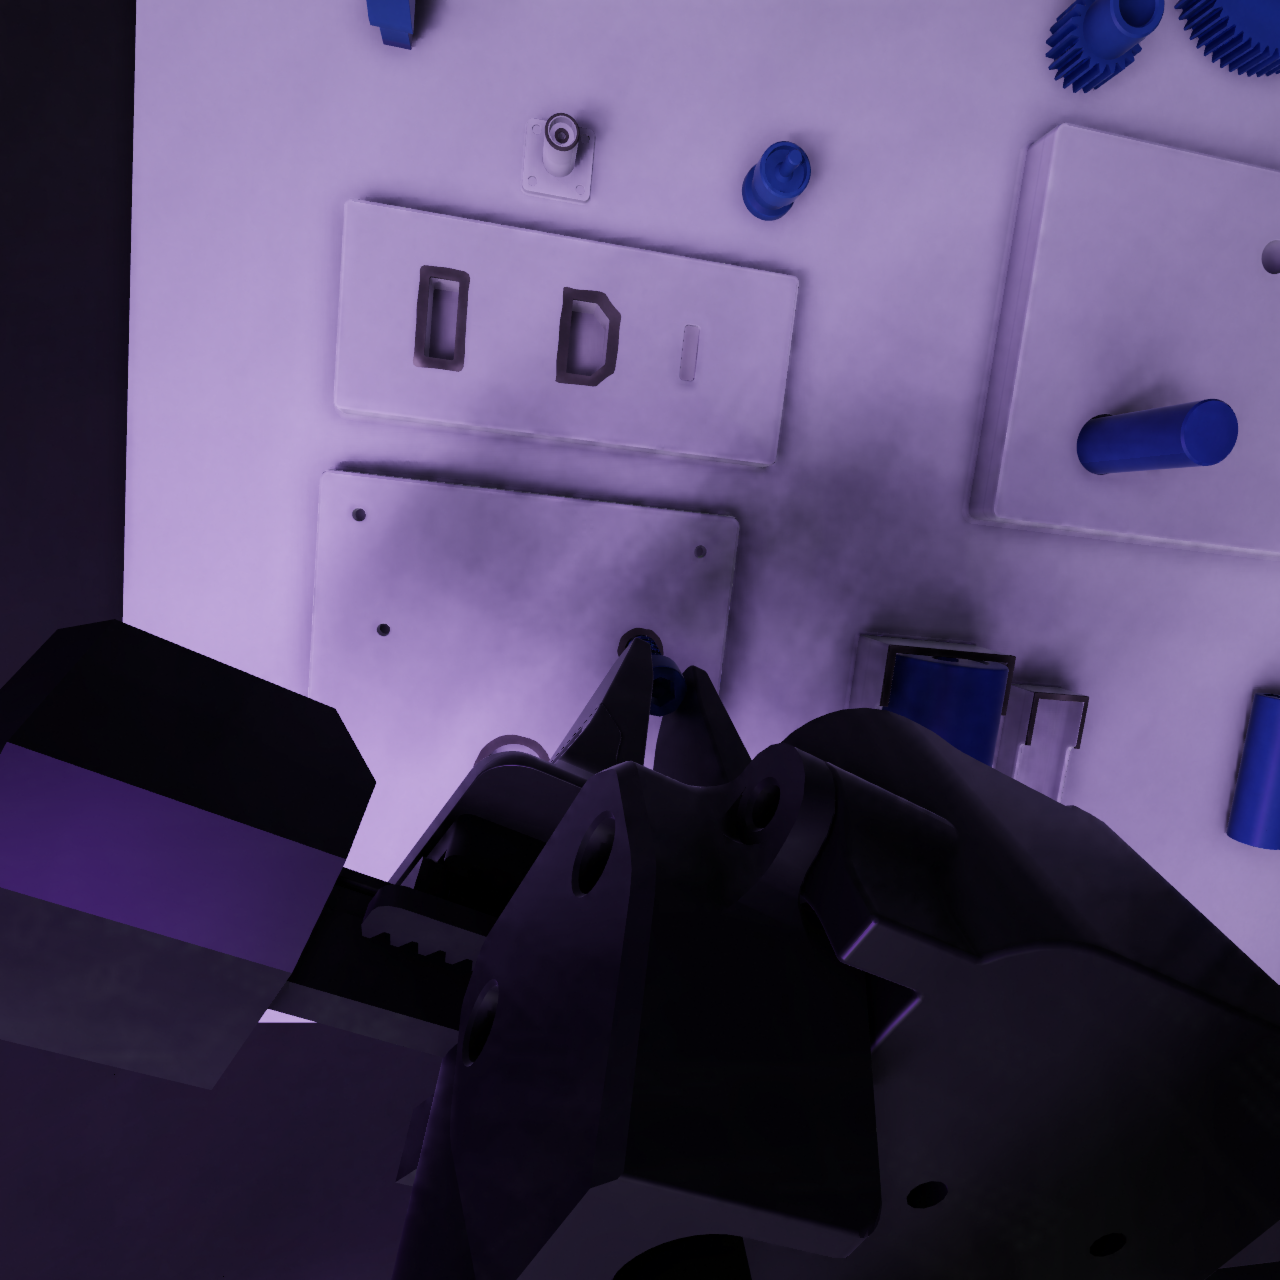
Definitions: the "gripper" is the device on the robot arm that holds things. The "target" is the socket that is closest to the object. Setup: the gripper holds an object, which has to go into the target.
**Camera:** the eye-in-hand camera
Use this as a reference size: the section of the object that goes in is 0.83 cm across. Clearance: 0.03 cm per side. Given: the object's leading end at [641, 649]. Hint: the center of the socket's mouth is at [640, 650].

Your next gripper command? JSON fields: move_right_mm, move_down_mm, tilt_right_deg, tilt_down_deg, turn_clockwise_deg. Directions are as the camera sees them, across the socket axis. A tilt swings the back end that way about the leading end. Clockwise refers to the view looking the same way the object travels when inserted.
{"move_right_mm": 1.3, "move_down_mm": 2.0, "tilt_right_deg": 1, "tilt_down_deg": -11, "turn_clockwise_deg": 0}
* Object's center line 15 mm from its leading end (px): [649, 669]
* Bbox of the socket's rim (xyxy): [624, 634, 656, 666]
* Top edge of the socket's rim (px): [640, 634]
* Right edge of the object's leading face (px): [656, 649]
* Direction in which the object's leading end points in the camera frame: [-0.13, -0.33, 0.94]
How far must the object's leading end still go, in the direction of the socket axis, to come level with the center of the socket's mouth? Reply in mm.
Unclear from nearly end-on: roughly 6 to 29 mm. A side view would help.
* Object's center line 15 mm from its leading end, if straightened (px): [651, 659]
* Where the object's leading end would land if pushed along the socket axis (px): [635, 643]
